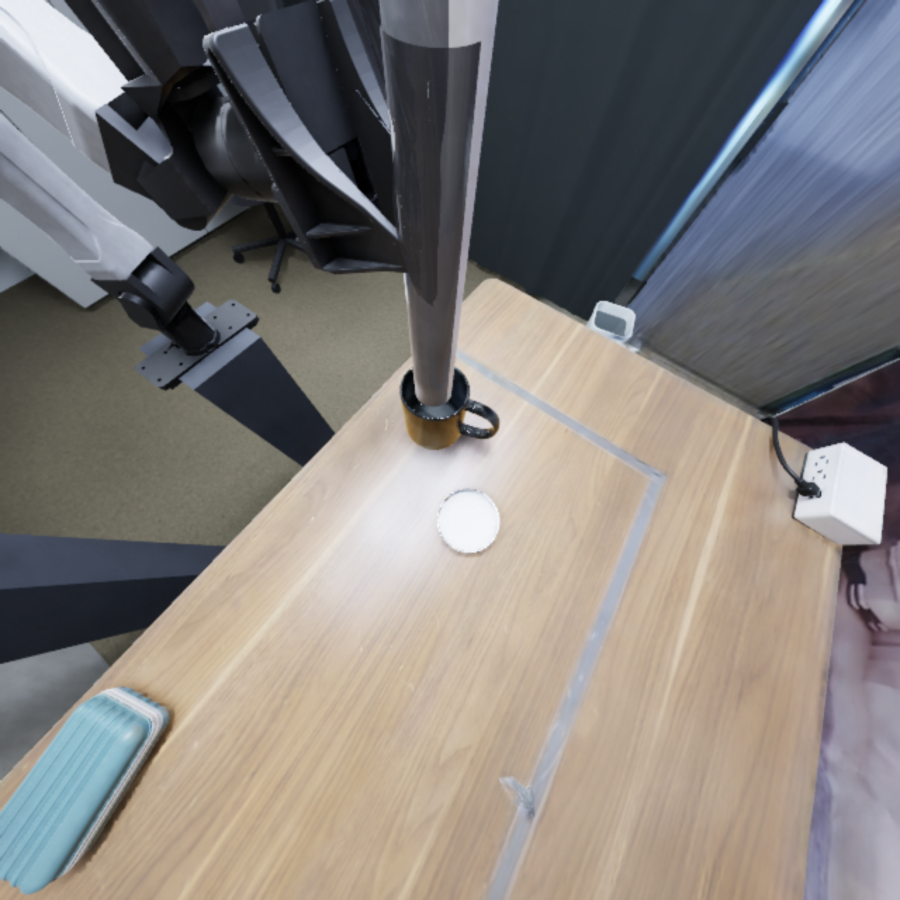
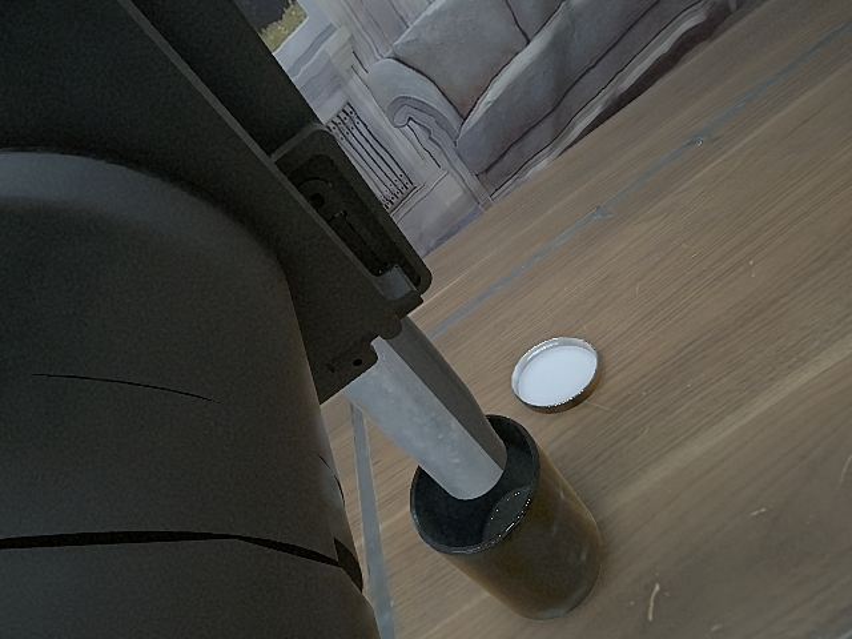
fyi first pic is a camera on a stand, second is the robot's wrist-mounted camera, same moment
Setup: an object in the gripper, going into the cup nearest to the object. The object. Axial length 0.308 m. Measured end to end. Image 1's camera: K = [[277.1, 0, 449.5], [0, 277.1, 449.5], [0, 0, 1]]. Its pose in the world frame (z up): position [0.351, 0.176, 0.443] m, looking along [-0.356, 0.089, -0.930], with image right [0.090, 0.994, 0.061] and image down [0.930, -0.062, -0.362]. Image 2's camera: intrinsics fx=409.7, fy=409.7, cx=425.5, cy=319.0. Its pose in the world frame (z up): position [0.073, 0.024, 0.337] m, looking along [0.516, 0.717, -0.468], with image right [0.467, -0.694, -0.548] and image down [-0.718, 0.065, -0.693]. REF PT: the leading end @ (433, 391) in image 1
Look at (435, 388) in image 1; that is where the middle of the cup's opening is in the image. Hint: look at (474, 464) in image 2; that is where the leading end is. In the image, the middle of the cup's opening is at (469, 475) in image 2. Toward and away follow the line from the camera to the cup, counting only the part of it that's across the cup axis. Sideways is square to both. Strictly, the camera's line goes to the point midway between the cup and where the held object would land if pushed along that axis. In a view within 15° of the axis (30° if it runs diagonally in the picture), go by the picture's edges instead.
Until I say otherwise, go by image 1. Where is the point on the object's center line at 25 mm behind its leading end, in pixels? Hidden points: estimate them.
(433, 380)
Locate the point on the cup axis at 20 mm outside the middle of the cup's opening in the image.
(435, 379)
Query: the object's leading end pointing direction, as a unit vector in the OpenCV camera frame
[-0.06, 0.36, 0.93]
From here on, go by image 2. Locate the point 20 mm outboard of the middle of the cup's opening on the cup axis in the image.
(452, 458)
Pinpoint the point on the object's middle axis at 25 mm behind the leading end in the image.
(453, 442)
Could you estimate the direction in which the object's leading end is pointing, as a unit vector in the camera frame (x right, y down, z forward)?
[0.55, 0.69, 0.47]
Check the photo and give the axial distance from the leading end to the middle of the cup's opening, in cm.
0.3
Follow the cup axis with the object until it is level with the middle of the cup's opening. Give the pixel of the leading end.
(476, 466)
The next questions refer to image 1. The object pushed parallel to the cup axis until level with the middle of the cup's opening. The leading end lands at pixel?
(433, 392)
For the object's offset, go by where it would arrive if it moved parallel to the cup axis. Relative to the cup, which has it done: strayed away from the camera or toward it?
toward
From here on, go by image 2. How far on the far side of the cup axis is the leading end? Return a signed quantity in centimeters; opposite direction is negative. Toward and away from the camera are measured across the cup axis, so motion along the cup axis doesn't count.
0.0
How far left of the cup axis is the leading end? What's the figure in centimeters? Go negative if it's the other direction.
-0.7
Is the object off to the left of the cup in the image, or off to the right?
It's off to the right.
